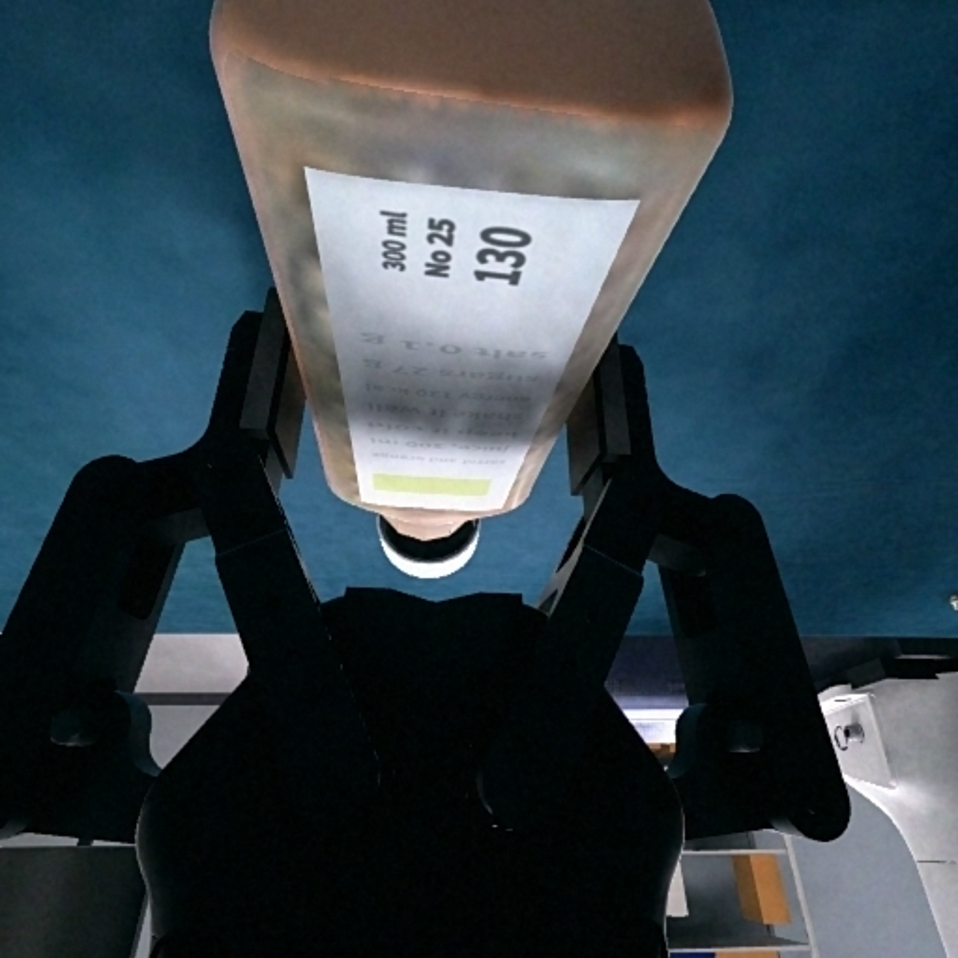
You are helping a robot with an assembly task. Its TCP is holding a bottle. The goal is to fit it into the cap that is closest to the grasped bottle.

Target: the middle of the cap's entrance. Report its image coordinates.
(429, 516)
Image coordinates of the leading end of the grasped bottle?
(426, 493)
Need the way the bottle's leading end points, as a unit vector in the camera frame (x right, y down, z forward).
[-0.13, 0.40, 0.91]
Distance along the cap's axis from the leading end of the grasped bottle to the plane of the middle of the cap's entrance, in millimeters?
21 mm
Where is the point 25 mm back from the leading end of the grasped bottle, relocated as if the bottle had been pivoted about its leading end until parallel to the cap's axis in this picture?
(424, 455)
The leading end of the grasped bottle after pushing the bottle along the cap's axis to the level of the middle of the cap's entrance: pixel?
(428, 520)
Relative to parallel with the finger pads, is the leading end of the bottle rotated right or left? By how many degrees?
0°
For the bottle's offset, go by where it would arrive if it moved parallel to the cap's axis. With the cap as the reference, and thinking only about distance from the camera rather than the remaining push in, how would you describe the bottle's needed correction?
Further from the camera
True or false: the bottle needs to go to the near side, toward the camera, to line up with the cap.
False
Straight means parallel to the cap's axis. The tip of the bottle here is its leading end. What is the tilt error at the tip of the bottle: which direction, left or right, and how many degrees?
Left, 4°
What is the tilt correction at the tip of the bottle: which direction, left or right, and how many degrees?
Right, 4°
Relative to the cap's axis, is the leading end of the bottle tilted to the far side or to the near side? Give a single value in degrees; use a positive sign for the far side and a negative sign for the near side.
8
